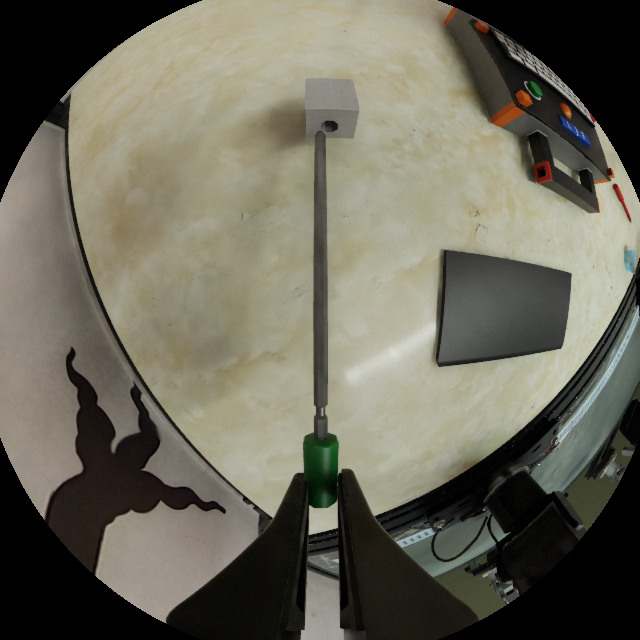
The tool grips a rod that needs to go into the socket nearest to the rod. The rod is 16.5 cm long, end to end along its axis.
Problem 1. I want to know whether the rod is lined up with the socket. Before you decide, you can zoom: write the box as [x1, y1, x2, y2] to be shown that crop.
[270, 80, 370, 180]
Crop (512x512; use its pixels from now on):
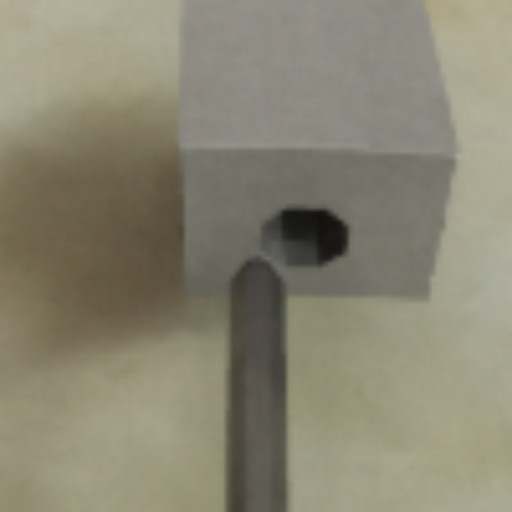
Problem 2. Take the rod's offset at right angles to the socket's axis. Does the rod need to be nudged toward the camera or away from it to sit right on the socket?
Away from it
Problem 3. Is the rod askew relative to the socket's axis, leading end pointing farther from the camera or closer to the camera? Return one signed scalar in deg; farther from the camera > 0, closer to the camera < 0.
+1
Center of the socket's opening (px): [304, 238]
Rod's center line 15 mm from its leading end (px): [256, 368]
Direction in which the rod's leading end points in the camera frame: [0.00, -1.00, 0.05]
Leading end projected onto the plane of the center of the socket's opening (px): [255, 227]
